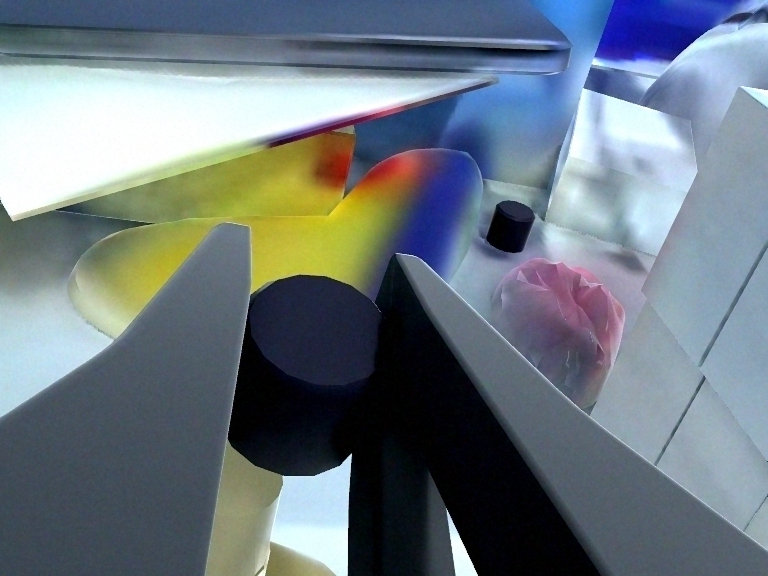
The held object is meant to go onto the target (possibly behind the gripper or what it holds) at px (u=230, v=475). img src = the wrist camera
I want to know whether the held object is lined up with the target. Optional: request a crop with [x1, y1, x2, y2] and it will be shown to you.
[10, 126, 460, 576]
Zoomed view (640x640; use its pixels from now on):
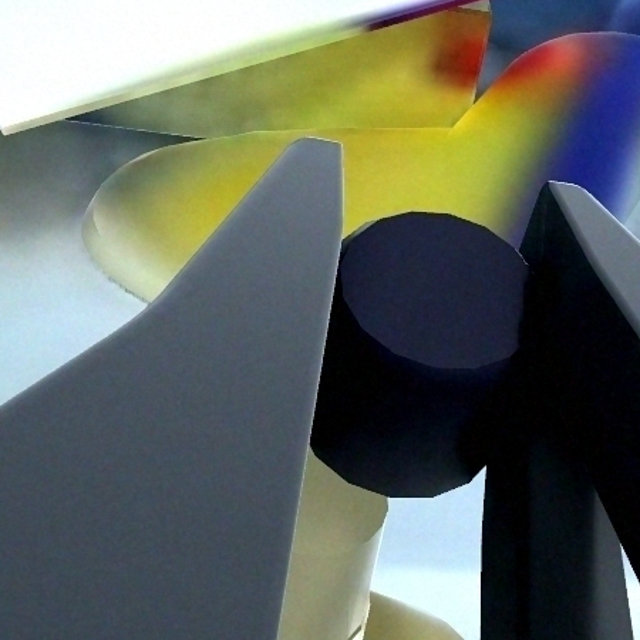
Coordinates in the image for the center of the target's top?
(313, 497)
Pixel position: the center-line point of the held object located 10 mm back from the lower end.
(428, 324)
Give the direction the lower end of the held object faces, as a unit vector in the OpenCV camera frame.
[-0.27, 0.67, 0.69]
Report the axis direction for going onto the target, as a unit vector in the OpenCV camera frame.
[-0.22, 0.82, 0.53]
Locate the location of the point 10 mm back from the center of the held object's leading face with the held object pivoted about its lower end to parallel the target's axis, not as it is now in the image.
(423, 300)
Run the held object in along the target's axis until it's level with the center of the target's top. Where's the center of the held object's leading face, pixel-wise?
(376, 514)
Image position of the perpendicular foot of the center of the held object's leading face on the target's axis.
(332, 392)
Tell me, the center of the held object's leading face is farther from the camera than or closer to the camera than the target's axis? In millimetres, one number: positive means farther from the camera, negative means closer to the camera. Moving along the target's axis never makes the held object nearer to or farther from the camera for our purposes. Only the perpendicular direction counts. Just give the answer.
-0.6
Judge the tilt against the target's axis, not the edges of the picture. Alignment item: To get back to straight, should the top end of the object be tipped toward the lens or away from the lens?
The top end should be tipped 13° away from the lens.
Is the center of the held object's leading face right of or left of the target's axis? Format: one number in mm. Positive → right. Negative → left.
4.9
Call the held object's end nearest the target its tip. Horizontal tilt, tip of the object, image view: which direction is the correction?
Right
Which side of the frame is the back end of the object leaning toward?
Right
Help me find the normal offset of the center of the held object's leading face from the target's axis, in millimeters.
5.0 mm
